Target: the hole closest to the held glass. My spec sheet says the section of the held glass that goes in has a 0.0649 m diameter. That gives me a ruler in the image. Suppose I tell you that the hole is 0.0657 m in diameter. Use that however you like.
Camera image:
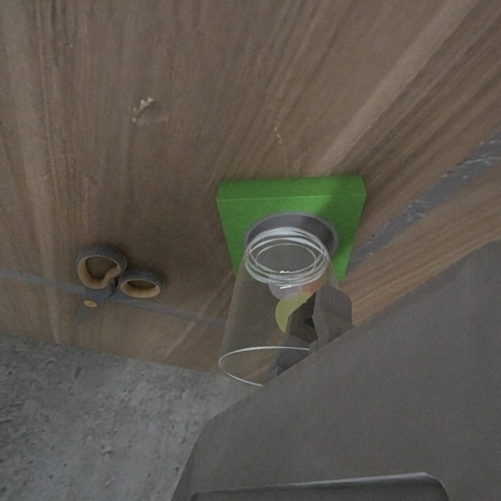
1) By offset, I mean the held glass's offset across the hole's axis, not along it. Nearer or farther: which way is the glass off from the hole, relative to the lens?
Farther
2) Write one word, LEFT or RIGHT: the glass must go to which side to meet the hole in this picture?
RIGHT
